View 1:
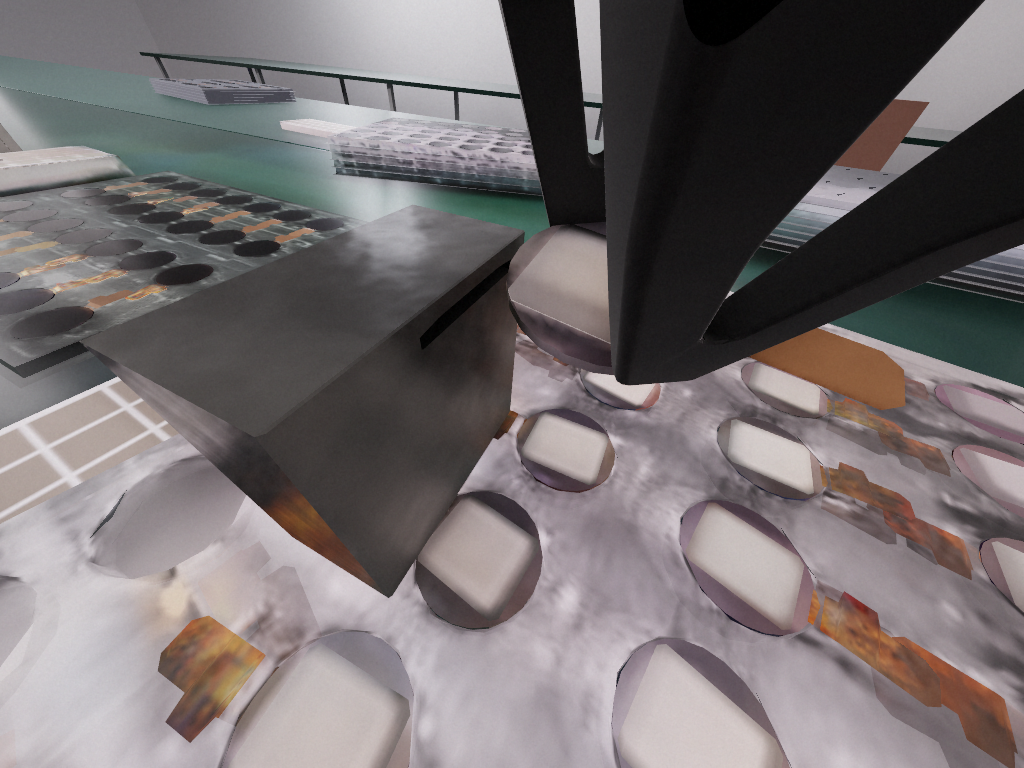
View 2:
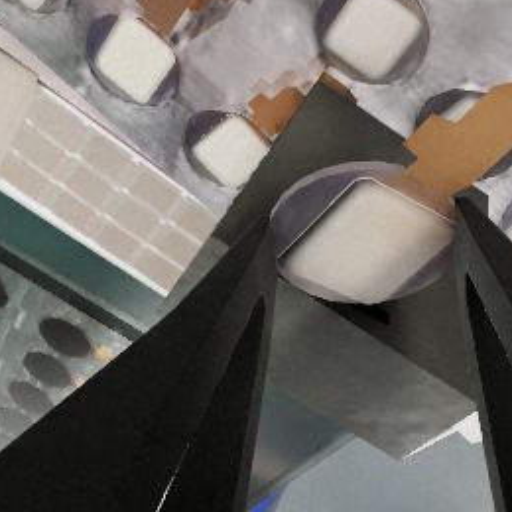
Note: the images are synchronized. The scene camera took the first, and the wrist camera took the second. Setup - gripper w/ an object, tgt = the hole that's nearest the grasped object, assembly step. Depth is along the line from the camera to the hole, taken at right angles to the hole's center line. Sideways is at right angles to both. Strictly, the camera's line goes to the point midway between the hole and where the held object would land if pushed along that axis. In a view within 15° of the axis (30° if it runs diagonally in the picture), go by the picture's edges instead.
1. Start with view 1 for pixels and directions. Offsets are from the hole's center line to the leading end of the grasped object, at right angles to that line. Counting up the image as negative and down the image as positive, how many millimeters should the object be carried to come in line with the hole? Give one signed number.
+11.6 mm

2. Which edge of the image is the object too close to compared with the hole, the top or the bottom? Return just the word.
top

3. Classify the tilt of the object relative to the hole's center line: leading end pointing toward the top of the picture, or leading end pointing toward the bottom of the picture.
up

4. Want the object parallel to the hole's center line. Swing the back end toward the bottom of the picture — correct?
no

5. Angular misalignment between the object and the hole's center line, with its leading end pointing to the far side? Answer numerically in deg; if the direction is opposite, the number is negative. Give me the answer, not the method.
1

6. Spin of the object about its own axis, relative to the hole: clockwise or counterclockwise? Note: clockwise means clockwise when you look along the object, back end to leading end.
counterclockwise

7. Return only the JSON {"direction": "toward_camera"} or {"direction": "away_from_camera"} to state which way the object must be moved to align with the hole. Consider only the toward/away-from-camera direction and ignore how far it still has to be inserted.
{"direction": "away_from_camera"}
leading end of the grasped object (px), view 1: (518, 253)
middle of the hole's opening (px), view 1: (473, 295)
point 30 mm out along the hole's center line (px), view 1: (594, 332)
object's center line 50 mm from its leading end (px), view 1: (768, 336)
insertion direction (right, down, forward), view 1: [-0.90, -0.34, 0.27]
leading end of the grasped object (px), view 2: (313, 290)
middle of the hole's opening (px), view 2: (322, 279)
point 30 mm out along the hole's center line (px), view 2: (385, 213)
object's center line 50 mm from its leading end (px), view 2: (452, 156)
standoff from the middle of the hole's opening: 9.2 mm
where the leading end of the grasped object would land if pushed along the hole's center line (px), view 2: (294, 310)
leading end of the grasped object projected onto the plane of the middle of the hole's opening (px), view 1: (481, 243)
